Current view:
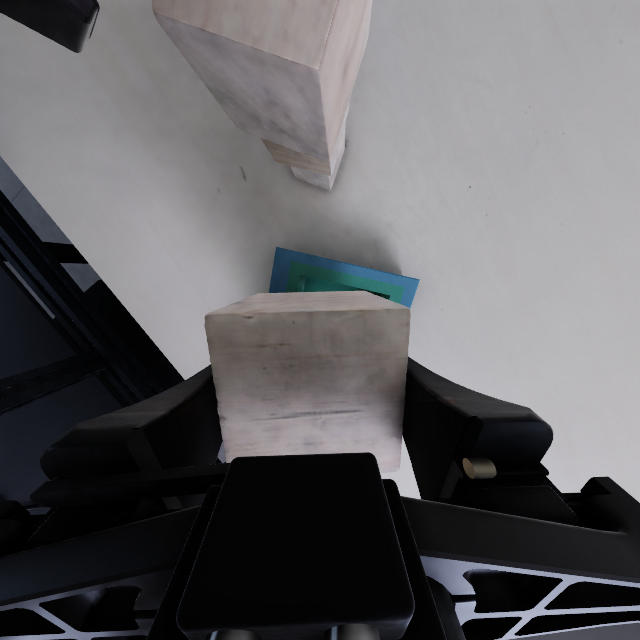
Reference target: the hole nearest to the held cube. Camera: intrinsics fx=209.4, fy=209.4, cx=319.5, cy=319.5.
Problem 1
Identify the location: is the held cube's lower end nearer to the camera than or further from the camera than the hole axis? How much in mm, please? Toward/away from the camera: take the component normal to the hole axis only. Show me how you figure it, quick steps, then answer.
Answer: Leading end at [313, 341], hole at [334, 327]
Gap along the axis ≈ 32.3 mm
Pushed straight in, it lands at [317, 330]
Its miss has a component of 6.9 px further from the camera
Scale that way ≈ 1.03 px/mm
Offset = 6.9 / 1.03 = 6.7 mm
=> further, 6.7 mm
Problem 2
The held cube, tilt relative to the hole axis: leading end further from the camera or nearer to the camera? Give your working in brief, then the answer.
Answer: If it were straight, the held cube would be seen about 20° from end-on
It's seen about 19° from end-on
Its back end leans 20 - 19 = 1° nearer to the camera, so its leading end points further from the camera
=> further
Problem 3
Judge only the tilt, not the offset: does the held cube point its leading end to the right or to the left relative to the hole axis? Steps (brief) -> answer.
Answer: Leading end at [313, 341]
50 mm back along its center line: [312, 370]
If it were straight, that would be at [302, 370]
The difference has a component of 10.3 px to the right
At about 1.79 px/mm, that's 10.3 / 1.79 = 5.8 mm
Its back end leans asin(5.8 / 50) = 7° that way, so its leading end points to the left
=> left
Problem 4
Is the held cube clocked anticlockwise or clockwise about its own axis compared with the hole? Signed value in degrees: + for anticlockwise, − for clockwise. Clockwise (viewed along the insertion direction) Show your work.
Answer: Across its leading end, its midline runs from [262, 342] to [363, 339]
Matched to the hole, that would run from [263, 331] to [361, 351]
So it's rolled about 14° anticlockwise
=> 14
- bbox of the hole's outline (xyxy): [284, 274, 390, 376]
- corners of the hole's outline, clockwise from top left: [300, 274], [390, 295], [365, 376], [284, 355]
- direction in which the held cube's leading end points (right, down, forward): [-0.02, -0.22, 0.97]
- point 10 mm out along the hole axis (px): [333, 330]
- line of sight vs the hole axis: 15 degrees
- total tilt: 7 degrees
